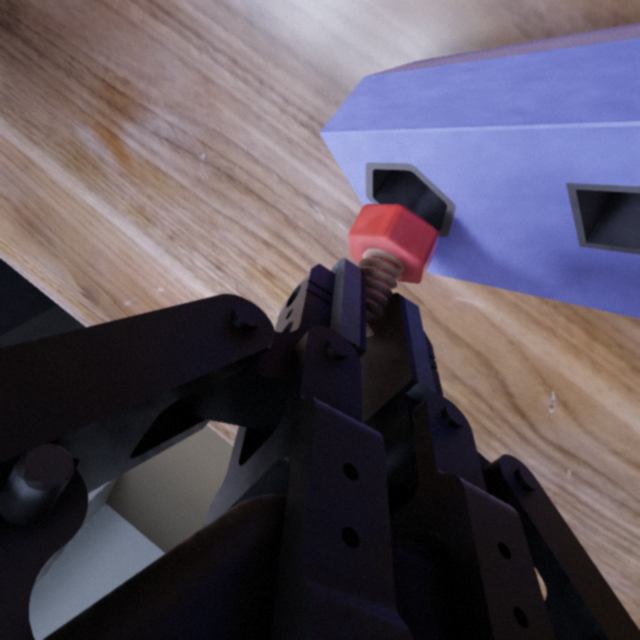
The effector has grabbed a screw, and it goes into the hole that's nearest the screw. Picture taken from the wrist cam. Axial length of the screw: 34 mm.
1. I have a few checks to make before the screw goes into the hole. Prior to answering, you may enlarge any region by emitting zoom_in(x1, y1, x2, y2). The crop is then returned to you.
zoom_in(310, 160, 520, 370)
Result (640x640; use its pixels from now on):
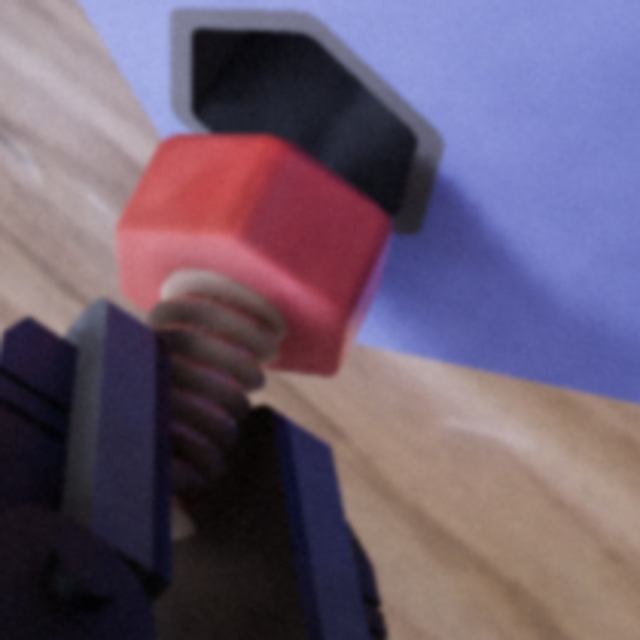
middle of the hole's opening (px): (297, 124)
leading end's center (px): (279, 200)
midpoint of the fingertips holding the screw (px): (144, 485)
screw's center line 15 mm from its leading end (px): (213, 334)
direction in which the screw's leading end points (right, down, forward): [0.44, -0.86, 0.26]
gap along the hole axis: 7.7 mm
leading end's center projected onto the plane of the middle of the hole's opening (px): (321, 139)
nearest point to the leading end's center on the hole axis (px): (255, 185)
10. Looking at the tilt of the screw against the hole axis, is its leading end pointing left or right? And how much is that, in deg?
8° left
